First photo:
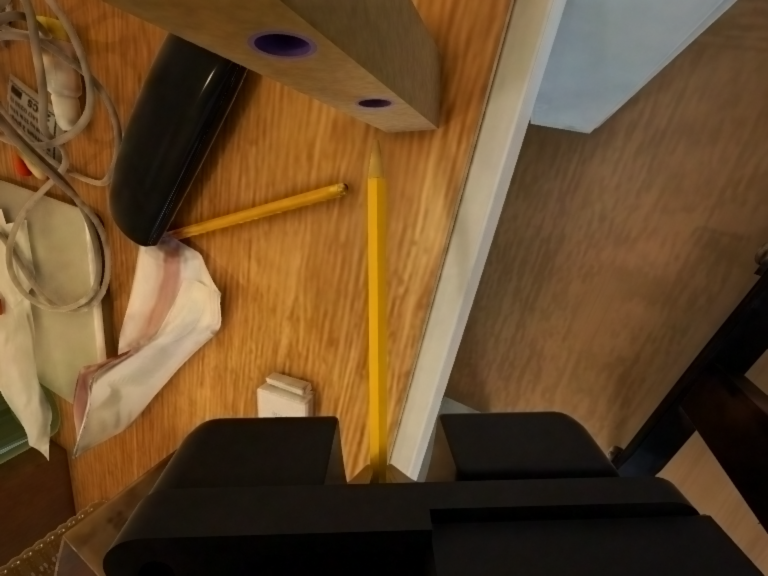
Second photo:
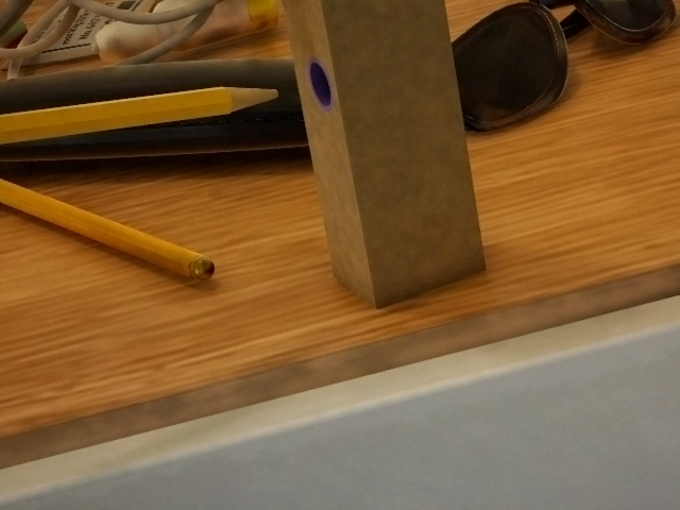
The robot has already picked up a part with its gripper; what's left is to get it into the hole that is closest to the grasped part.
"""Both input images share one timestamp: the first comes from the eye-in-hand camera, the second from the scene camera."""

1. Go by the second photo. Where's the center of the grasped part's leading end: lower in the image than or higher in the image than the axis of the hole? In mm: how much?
1.2 mm higher
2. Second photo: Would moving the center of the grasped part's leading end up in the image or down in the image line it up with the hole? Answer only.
Down
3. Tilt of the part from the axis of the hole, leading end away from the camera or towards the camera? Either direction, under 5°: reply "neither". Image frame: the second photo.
Away
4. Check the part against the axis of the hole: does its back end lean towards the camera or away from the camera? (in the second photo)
Towards
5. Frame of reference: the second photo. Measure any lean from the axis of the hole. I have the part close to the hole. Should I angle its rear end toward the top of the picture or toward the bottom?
Bottom
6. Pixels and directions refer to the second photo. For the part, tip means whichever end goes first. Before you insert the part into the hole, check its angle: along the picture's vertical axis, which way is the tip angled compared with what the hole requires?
Down
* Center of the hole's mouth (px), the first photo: (375, 103)
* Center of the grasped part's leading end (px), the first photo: (376, 140)
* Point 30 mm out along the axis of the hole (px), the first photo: (376, 188)
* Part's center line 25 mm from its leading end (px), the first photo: (376, 208)
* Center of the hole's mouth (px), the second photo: (320, 84)
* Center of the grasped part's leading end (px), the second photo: (276, 93)
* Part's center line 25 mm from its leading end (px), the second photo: (189, 104)
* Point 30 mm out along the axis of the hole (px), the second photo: (217, 117)
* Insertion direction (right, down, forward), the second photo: [0.89, -0.31, 0.33]
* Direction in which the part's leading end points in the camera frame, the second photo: [0.88, -0.15, 0.45]
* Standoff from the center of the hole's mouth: 12.9 mm
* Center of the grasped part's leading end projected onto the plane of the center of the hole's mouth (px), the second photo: (320, 79)
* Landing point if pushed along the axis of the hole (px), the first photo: (375, 102)
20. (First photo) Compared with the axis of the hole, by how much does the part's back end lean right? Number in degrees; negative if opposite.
-1
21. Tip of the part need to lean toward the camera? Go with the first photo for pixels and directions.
Yes
